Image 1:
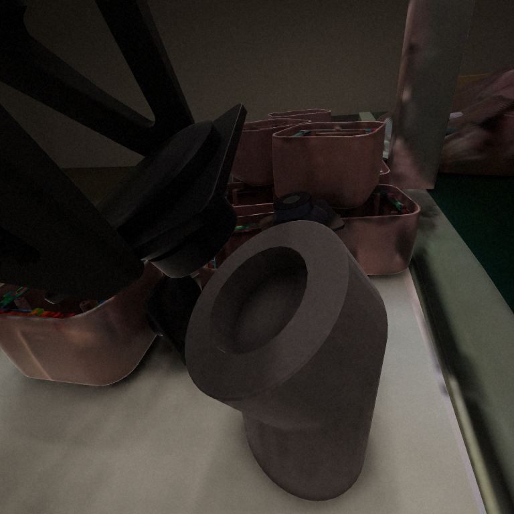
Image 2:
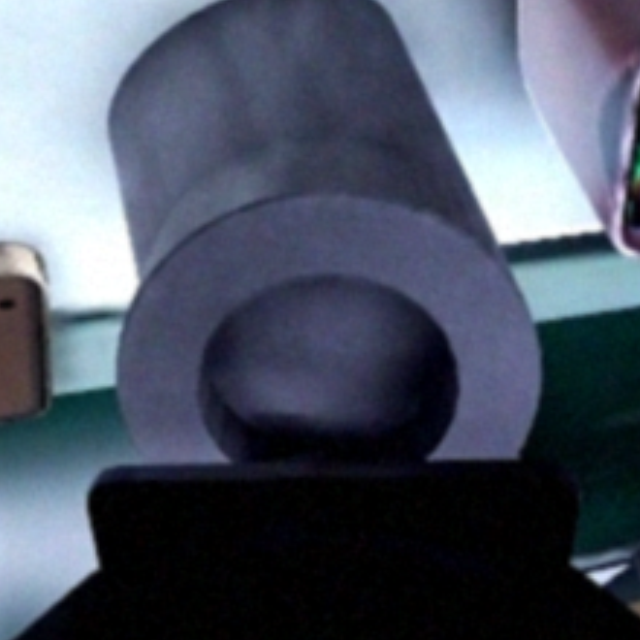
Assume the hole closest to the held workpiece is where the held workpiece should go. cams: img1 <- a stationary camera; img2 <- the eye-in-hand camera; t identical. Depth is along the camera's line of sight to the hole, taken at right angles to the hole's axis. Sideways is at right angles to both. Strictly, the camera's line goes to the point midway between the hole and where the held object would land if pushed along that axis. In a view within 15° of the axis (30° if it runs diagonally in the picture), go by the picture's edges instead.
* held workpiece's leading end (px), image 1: (201, 241)
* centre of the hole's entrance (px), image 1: (254, 295)
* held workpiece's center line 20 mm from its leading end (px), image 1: (150, 191)
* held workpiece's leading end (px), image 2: (330, 523)
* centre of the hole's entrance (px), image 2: (327, 393)
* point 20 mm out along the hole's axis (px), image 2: (329, 466)
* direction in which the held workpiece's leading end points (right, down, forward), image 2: [0.02, -0.53, 0.85]
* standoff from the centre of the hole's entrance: 29 mm
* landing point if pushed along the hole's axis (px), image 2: (327, 407)
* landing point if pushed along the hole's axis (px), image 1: (260, 292)

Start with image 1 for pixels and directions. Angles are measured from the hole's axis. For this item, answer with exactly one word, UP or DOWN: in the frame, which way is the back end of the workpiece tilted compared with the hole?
UP

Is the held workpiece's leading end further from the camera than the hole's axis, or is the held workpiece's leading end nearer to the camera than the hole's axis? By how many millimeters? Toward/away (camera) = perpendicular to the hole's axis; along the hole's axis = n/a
nearer, 2 mm

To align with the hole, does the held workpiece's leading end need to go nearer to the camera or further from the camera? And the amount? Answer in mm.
further, 2 mm

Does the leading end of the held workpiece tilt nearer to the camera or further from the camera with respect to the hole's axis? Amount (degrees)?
further, 3 degrees

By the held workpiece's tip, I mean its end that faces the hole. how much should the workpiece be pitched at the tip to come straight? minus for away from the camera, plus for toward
+3°
